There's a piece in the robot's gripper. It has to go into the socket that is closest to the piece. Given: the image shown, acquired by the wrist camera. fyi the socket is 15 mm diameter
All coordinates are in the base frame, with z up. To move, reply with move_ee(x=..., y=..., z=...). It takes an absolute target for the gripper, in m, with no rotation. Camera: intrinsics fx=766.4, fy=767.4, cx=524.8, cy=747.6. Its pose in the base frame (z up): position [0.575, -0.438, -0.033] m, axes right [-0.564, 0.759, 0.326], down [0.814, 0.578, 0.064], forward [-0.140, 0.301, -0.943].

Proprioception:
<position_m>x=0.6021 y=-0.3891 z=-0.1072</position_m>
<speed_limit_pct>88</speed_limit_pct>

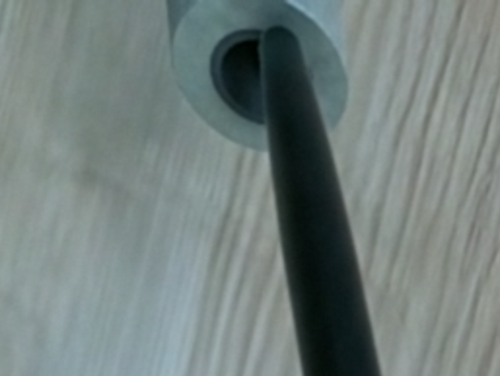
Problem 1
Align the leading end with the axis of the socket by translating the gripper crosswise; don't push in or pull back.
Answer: move_ee(x=0.6052, y=-0.3903, z=-0.1153)
